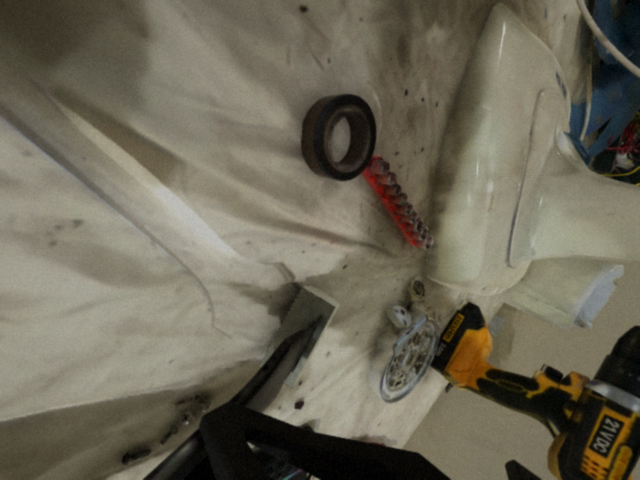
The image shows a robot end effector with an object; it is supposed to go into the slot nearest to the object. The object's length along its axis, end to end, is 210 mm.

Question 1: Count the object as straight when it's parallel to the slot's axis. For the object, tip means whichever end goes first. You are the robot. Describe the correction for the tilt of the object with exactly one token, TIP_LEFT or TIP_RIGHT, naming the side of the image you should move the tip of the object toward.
TIP_LEFT
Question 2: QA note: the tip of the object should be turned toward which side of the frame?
Left
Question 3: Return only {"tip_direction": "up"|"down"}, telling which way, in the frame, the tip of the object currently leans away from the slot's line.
{"tip_direction": "up"}
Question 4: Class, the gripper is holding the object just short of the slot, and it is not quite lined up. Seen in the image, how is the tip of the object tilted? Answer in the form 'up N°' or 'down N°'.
up 8°
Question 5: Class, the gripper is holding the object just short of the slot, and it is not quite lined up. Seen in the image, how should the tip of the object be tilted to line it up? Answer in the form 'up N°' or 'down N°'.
down 8°
